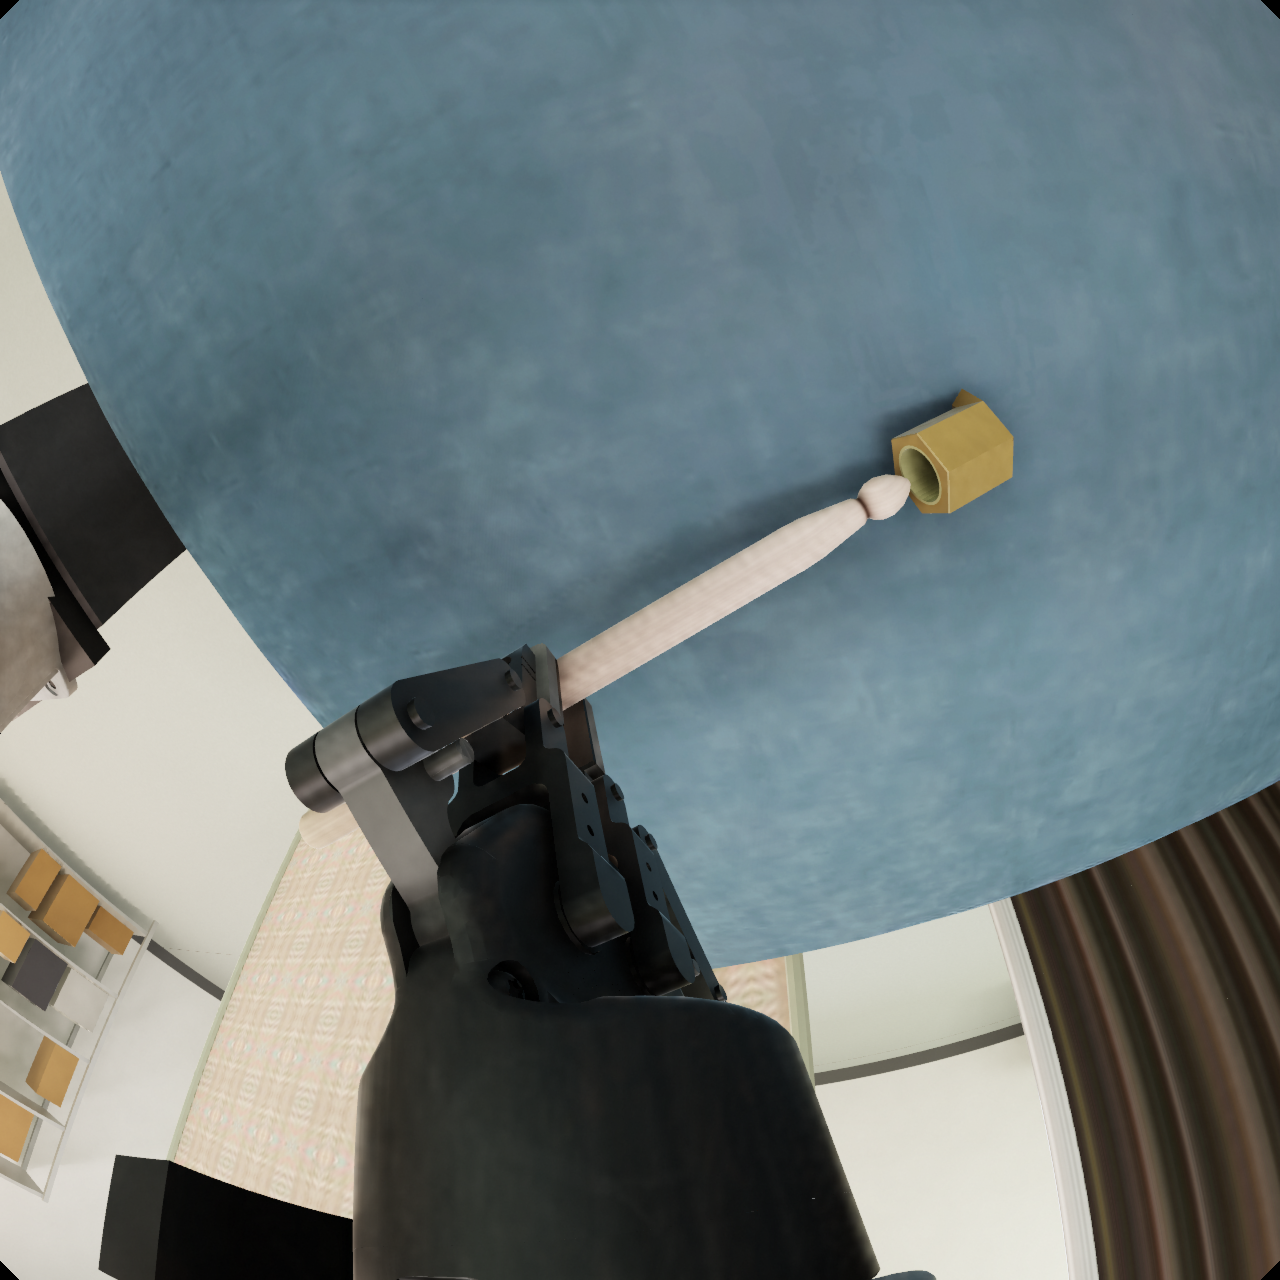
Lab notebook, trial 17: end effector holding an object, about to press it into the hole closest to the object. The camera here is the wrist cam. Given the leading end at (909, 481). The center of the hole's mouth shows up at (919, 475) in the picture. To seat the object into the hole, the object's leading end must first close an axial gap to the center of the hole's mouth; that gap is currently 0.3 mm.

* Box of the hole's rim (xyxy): [900, 448, 939, 502]
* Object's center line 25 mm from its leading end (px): (848, 517)
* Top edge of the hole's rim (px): (905, 449)
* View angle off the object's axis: 65°
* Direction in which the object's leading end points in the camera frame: [0.86, -0.51, -0.07]
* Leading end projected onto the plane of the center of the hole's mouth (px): (909, 481)
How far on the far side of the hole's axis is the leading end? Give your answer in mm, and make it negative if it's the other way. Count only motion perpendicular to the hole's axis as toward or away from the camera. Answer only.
7
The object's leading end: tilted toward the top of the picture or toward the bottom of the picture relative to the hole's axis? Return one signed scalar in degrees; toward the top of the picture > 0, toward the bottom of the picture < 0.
2
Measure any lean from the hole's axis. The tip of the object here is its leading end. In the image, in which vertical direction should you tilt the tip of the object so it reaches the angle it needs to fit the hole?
Down
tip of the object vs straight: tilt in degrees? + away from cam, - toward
-6°
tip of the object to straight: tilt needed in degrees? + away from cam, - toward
+6°
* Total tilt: 6°
